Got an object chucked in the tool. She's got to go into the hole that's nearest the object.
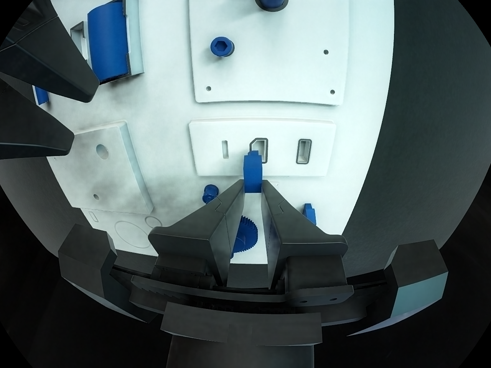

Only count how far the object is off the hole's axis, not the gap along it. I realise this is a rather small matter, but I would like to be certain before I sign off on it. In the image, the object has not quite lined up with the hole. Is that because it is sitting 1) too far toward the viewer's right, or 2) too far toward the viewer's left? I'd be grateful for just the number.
2
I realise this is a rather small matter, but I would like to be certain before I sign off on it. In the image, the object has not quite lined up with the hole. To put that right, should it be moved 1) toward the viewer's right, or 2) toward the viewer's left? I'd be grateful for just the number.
1
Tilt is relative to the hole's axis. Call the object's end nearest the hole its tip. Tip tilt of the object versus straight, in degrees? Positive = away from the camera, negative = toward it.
-4°
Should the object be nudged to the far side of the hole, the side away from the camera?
No
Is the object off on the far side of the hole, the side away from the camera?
Yes
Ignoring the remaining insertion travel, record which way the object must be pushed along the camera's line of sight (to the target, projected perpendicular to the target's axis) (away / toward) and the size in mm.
Toward, 2.9 mm
